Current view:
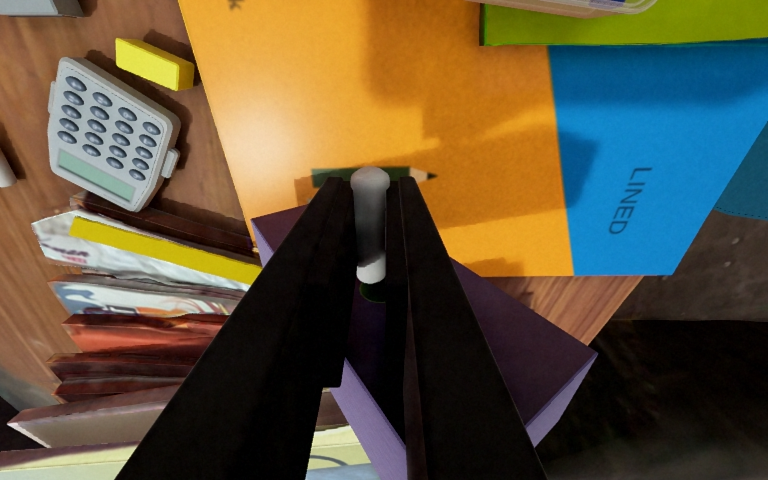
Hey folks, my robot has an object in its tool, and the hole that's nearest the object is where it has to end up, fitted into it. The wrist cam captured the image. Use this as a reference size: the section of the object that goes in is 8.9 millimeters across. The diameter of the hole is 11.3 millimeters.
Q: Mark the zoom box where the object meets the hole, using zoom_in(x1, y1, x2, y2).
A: zoom_in(250, 170, 440, 360)
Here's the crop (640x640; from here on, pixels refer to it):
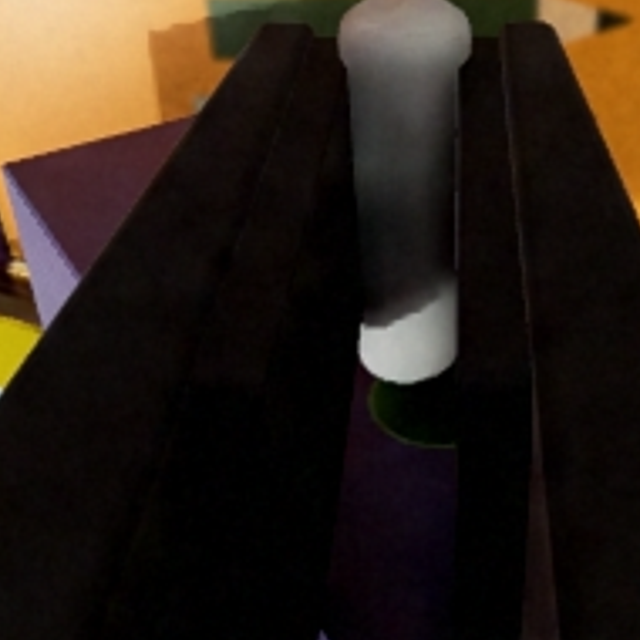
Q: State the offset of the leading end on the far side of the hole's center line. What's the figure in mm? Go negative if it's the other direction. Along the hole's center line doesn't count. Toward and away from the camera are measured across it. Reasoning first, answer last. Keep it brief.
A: Leading end at (408, 361), hole at (440, 397)
Gap along the axis ≈ 2.8 mm
Pushed straight in, it lands at (408, 386)
Its miss has a component of 11.4 px to the far side
Scale that way ≈ 7.64 px/mm
Offset = 11.4 / 7.64 = 1.5 mm
=> 1.5
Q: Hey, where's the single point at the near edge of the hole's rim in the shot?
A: (441, 444)
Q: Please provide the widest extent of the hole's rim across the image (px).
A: 132 px
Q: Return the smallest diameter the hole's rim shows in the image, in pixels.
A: 88 px
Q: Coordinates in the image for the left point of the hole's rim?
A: (373, 398)
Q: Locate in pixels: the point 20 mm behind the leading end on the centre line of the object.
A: (406, 156)
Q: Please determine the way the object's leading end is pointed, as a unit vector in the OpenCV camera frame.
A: [-0.02, 0.84, 0.55]
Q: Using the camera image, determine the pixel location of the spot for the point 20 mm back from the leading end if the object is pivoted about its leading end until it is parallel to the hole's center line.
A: (403, 153)
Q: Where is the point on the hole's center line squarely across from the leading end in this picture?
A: (439, 372)
